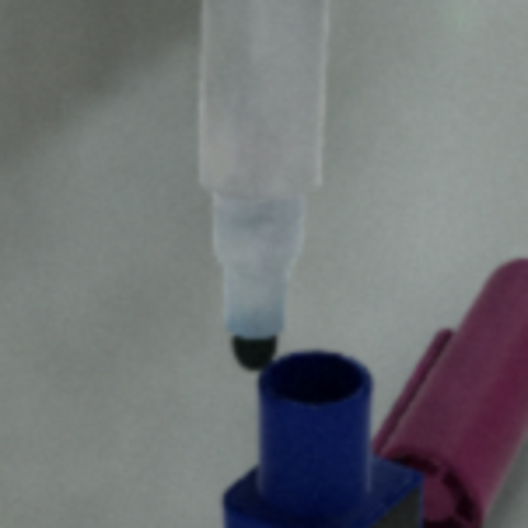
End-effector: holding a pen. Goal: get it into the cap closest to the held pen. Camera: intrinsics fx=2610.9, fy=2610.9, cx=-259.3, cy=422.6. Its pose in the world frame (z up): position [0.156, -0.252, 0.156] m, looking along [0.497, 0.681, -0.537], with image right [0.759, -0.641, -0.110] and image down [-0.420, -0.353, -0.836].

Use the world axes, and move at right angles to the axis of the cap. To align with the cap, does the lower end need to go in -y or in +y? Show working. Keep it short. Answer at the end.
Move right ≈ 4.8 mm, along [0.64, -0.77, 0.00]
Move away from the camera ≈ -0.3 mm, along [0.77, 0.64, 0.00]
y: 4.8 × -0.77 + -0.3 × 0.64 = -3.9 mm
Answer: -y
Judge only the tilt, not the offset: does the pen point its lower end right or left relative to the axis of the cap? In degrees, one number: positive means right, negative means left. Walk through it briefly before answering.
Lower end at [253, 370]
20 mm back along its center line: [261, 128]
If it were straight, that would be at [252, 146]
The difference has a component of 8.2 px right
At about 13.36 px/mm, that's 8.2 / 13.36 = 0.6 mm
Its upper end leans asin(0.6 / 20) = 2° that way, so its lower end points left
Answer: -2
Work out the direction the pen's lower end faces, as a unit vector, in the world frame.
[-0.16, -0.09, -0.98]
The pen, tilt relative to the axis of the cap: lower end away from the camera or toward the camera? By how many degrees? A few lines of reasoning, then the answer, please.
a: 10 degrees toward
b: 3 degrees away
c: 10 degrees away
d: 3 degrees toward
If it were straight, the pen would be seen about 58° from end-on
It's seen about 68° from end-on
Its upper end leans 68 - 58 = 10° away from the camera, so its lower end points toward the camera
Answer: a
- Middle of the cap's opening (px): [314, 378]
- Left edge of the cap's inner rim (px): [267, 378]
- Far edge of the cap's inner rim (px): [314, 354]
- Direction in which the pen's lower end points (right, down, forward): [0.05, 0.92, 0.39]
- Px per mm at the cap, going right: 12.9
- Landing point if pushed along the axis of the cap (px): [253, 377]
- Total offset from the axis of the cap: 4.8 mm
